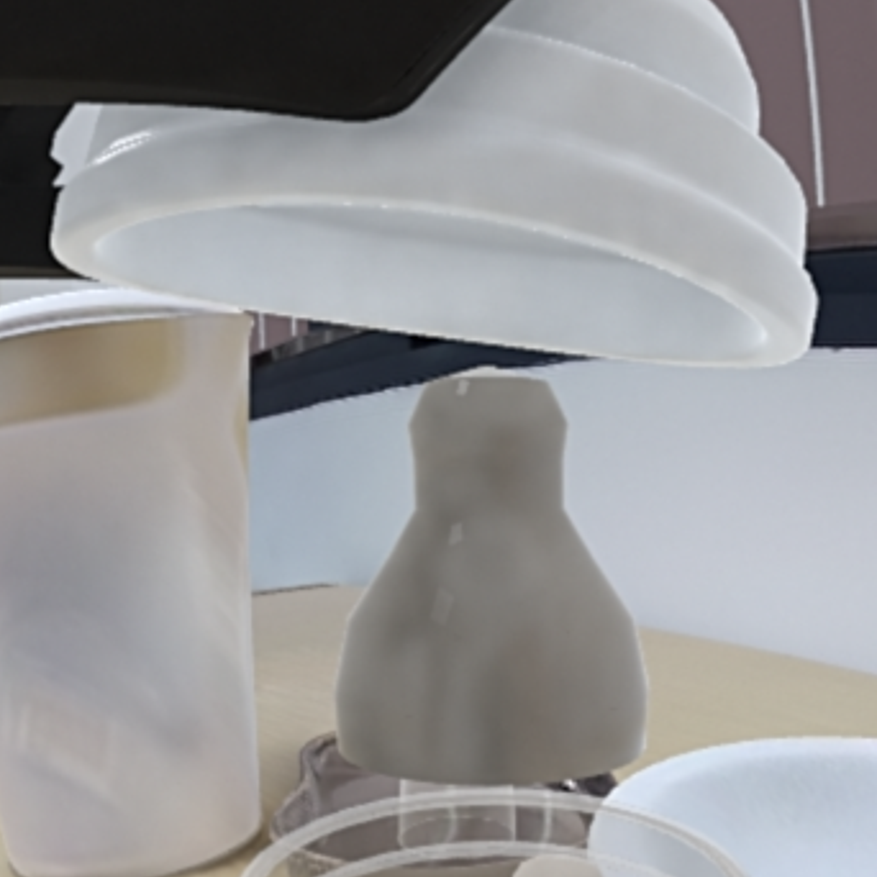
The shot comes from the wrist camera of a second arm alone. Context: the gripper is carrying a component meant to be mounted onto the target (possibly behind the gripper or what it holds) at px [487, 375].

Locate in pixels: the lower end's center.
(430, 294)
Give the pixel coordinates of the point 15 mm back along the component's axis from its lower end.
(461, 107)
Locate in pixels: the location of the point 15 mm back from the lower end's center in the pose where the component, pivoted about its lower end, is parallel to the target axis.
(425, 109)
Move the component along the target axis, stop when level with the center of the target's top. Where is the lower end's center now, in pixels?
(431, 366)
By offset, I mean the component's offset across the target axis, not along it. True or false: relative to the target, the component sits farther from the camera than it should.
False
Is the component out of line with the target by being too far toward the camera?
Yes
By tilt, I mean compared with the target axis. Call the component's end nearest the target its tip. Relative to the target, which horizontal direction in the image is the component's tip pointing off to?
Left
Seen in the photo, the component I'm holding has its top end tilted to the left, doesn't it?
No
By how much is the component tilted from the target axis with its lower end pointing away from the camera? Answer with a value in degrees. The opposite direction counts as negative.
+3
